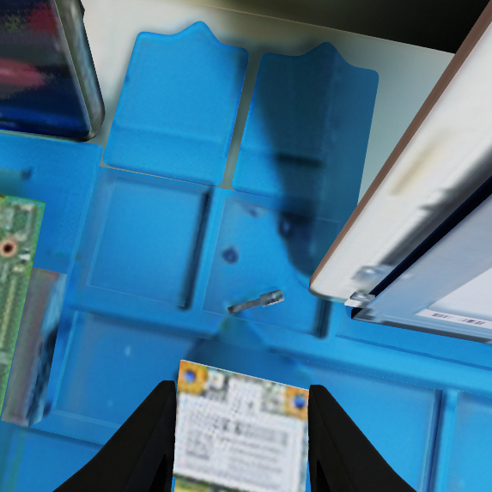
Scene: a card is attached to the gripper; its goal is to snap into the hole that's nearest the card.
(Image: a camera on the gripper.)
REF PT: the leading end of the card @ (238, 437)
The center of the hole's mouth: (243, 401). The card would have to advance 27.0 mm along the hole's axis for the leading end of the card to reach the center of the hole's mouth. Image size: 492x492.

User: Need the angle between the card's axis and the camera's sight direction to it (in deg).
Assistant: 11°

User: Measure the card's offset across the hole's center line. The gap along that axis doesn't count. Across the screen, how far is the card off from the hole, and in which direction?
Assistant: 0.8 mm to the left

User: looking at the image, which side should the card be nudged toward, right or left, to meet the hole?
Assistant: right

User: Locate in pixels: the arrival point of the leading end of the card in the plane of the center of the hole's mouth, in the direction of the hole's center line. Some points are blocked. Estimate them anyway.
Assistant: (240, 409)

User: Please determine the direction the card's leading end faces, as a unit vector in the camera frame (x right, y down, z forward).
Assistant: [0.05, 0.25, 0.97]

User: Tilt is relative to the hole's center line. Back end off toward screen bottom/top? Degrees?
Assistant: Toward screen top, 5°

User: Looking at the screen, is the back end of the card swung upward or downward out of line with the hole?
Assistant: upward
